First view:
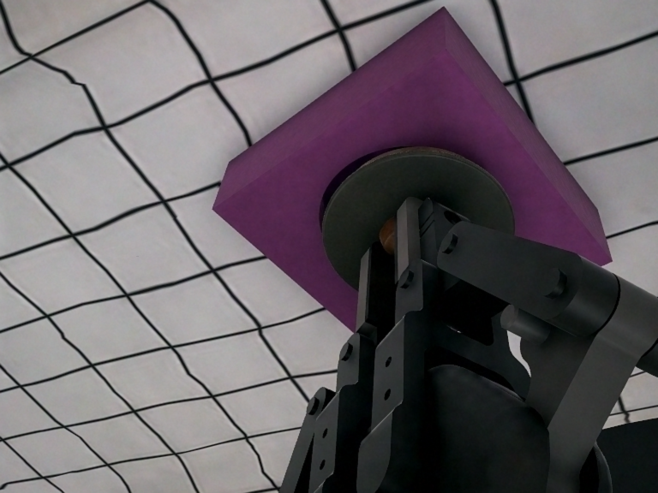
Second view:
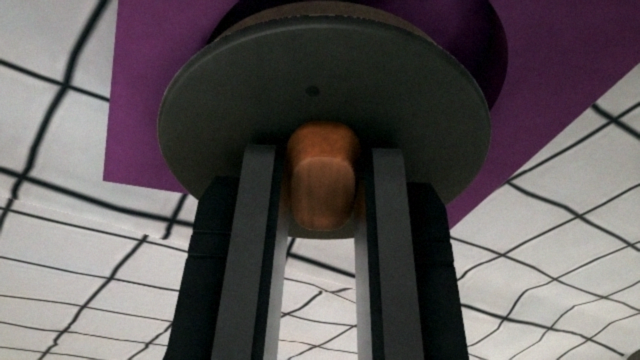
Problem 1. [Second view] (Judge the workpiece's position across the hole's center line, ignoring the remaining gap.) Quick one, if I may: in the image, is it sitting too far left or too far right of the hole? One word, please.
left
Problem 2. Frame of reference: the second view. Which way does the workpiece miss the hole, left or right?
left
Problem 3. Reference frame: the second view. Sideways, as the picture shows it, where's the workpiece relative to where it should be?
Too far left
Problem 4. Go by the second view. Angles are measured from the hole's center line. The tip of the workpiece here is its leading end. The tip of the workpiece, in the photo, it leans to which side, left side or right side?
right
